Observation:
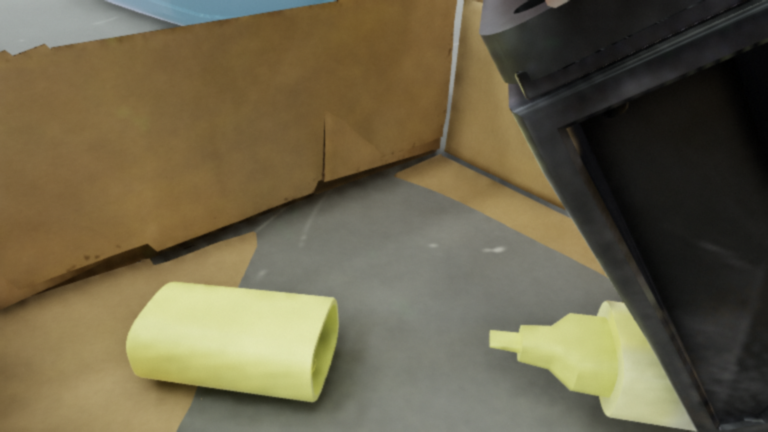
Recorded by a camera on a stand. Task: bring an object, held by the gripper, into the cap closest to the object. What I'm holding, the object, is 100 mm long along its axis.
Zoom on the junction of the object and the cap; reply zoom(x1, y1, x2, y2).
zoom(200, 12, 620, 432)
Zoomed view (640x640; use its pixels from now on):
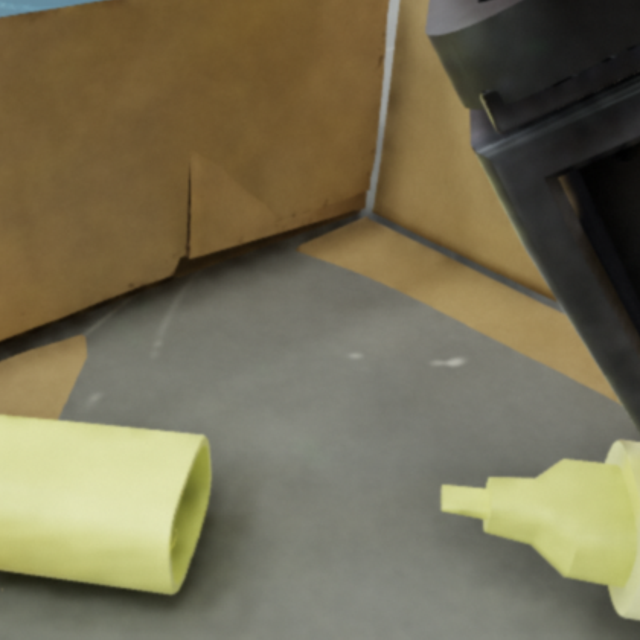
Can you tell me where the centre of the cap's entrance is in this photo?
(191,511)
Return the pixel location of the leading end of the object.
(441,497)
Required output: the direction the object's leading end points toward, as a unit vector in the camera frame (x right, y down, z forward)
[-0.99, -0.13, 0.10]
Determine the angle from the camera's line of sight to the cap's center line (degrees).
77°
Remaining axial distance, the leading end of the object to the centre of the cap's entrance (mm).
35.2 mm
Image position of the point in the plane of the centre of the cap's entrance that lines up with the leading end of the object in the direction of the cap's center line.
(186,468)
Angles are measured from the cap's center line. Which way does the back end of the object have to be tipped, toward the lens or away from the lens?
Toward the lens
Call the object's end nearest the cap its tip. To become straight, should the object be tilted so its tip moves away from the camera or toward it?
It should be tilted so its tip moves away from the camera.
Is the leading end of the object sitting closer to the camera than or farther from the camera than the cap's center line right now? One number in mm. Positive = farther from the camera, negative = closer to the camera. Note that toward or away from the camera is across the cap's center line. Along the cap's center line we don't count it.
-6.8
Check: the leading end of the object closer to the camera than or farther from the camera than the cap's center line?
closer
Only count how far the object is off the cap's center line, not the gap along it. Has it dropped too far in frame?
No
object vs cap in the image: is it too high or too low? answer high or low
high
